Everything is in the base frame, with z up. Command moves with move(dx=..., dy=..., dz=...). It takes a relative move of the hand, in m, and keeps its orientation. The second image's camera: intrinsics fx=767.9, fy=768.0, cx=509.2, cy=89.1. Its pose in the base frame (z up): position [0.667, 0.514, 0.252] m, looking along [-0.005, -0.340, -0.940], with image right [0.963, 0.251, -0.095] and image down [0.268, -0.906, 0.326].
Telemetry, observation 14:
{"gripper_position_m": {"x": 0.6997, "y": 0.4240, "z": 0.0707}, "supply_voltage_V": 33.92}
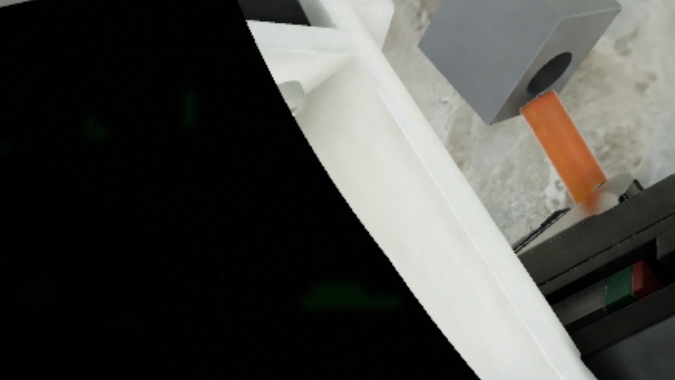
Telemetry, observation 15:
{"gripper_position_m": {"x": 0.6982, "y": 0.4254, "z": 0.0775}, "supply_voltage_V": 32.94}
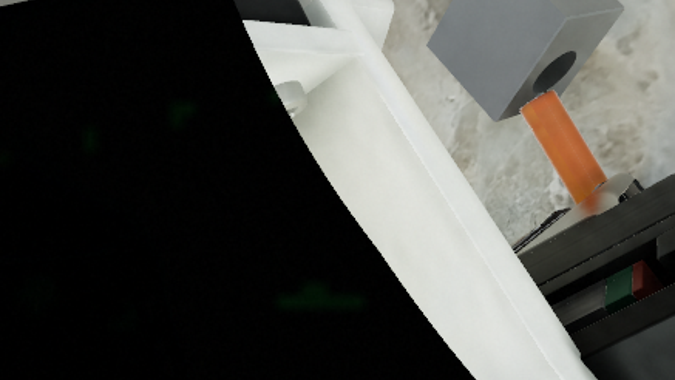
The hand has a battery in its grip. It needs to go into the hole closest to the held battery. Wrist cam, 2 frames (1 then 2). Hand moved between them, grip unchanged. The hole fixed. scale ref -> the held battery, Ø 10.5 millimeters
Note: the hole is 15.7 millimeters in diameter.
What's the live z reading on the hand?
0.0775 m
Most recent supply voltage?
32.94 V
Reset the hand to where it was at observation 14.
move(dx=0.0015, dy=-0.0014, dz=-0.0068)
